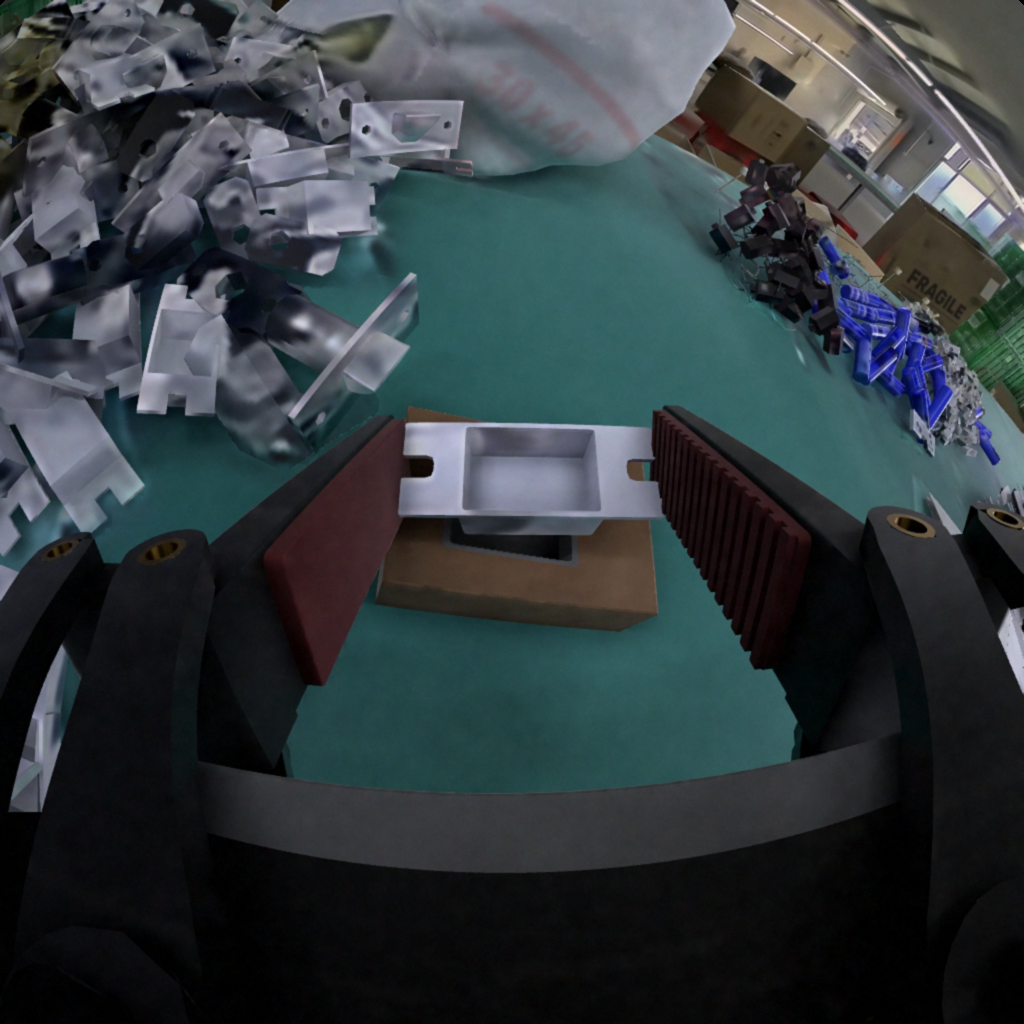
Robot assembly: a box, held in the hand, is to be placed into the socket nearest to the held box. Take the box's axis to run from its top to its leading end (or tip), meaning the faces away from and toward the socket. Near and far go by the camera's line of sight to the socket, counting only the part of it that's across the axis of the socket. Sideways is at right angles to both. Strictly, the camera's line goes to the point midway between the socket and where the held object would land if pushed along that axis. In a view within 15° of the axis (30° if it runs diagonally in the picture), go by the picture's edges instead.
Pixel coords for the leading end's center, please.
[527, 494]
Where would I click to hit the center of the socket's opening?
[514, 511]
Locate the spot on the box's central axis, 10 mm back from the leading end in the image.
[530, 476]
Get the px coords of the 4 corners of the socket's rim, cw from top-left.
[456, 460], [569, 483], [572, 561], [449, 543]
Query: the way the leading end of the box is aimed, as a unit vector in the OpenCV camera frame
[-0.03, 0.39, 0.92]
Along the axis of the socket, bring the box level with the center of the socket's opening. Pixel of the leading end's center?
[513, 512]
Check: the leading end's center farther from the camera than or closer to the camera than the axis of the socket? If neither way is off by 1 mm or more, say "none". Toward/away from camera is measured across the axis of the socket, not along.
none
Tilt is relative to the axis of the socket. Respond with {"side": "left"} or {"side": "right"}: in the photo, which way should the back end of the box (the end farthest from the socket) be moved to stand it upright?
{"side": "right"}
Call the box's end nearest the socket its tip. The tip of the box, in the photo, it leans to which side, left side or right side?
right
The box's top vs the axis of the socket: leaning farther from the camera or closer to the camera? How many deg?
13° closer
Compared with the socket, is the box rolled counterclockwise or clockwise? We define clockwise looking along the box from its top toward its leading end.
Counterclockwise
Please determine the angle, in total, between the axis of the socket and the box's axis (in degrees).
18
